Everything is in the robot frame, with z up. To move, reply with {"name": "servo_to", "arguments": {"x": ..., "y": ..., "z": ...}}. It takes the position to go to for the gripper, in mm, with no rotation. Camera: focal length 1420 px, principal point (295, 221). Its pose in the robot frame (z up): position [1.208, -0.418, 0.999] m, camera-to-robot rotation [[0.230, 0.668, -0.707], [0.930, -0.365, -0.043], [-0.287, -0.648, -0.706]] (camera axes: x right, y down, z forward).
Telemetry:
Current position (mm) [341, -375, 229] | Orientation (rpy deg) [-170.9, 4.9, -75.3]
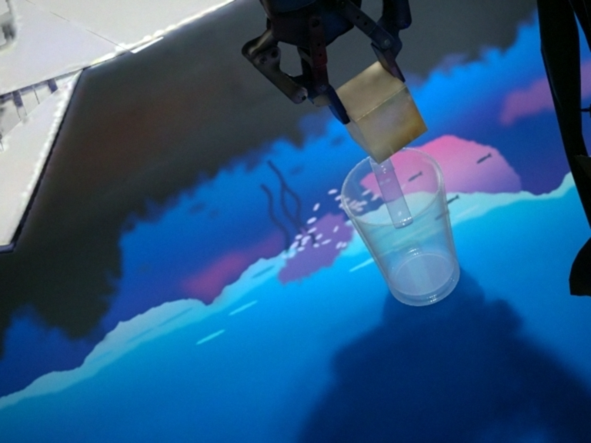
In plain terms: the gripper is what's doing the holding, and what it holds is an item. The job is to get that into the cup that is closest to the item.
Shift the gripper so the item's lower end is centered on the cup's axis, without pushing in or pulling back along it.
{"name": "servo_to", "arguments": {"x": 333, "y": -388, "z": 229}}
